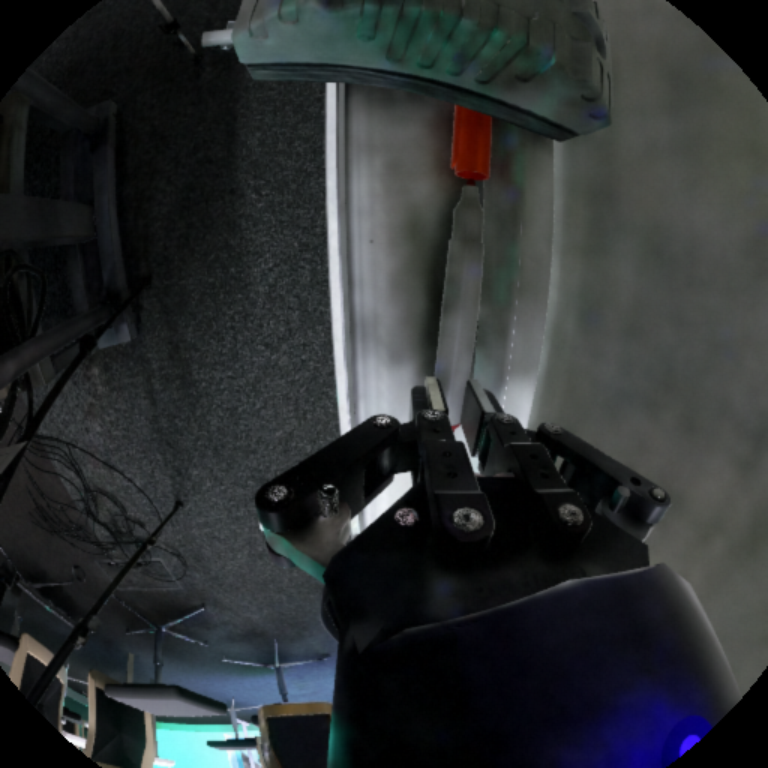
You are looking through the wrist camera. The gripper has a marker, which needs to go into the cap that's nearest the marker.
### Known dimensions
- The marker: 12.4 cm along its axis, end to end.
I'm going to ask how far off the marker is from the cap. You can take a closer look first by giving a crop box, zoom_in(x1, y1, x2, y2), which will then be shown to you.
zoom_in(390, 100, 540, 250)
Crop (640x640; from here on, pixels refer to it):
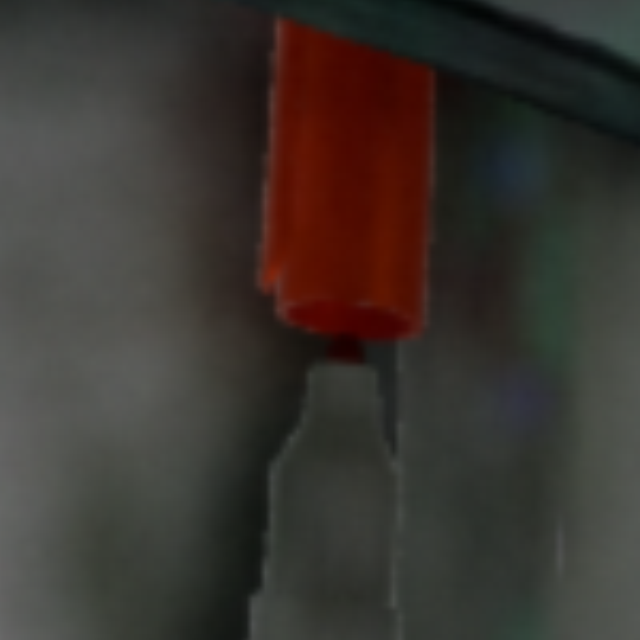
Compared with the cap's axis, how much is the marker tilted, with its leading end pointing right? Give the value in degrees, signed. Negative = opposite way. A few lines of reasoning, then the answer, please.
Leading end at (346,334)
30 mm back along its center line: (328,602)
If it were straight, that would be at (321,601)
The difference has a component of 6.5 px right
At about 9.49 px/mm, that's 6.5 / 9.49 = 0.7 mm
Its back end leans asin(0.7 / 30) = 1° that way, so its leading end points left
Answer: -1
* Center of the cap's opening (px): (350,320)
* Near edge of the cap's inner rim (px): (351,302)
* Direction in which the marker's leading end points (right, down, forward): [0.06, -0.93, -0.37]
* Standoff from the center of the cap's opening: 2.2 mm
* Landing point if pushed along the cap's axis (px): (347,315)
